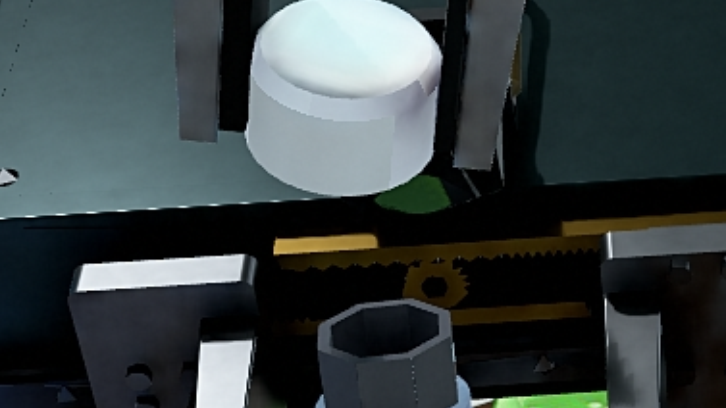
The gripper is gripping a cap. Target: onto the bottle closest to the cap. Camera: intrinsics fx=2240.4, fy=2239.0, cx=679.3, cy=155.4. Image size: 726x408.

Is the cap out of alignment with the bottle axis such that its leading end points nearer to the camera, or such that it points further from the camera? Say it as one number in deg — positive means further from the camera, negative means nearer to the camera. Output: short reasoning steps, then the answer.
If it were straight, the cap would be seen about 68° from end-on
It's seen about 50° from end-on
Its top leans 68 - 50 = 18° nearer to the camera, so its leading end points further from the camera
Answer: 18

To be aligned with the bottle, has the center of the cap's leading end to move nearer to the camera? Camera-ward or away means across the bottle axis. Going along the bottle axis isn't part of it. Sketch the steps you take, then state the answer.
Leading end at (341, 133), bottle at (384, 330)
Gap along the axis ≈ 26.7 mm
Pushed straight on, it lands at (366, 337)
Its miss has a component of 4.6 px nearer to the camera
Scale that way ≈ 3.74 px/mm
Offset = 4.6 / 3.74 = 1.2 mm
Answer: no
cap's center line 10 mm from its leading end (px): (345, 65)
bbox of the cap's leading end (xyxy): [245, 74, 435, 196]
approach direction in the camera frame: [0.05, 0.92, 0.39]
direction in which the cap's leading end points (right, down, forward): [-0.14, 0.76, 0.64]
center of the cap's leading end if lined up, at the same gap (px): (360, 127)
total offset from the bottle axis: 2.6 mm
